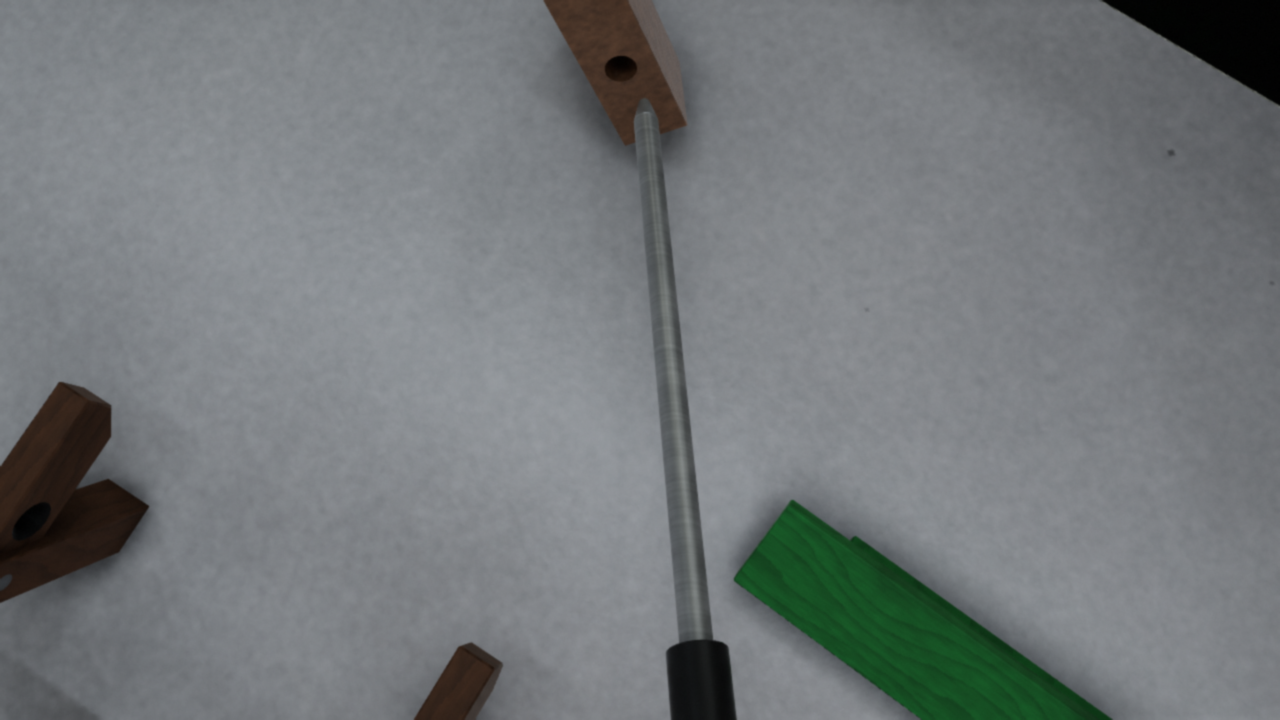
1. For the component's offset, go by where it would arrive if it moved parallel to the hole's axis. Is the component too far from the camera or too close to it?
Too close to the camera, by 4 mm.
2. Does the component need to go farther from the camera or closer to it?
Farther from the camera, by 4 mm.
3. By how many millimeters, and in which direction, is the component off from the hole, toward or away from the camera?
4 mm toward the camera
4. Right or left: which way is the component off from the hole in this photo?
It's off to the right.
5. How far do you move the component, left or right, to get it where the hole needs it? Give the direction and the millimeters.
5 mm left
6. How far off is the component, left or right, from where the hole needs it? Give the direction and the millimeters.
5 mm right
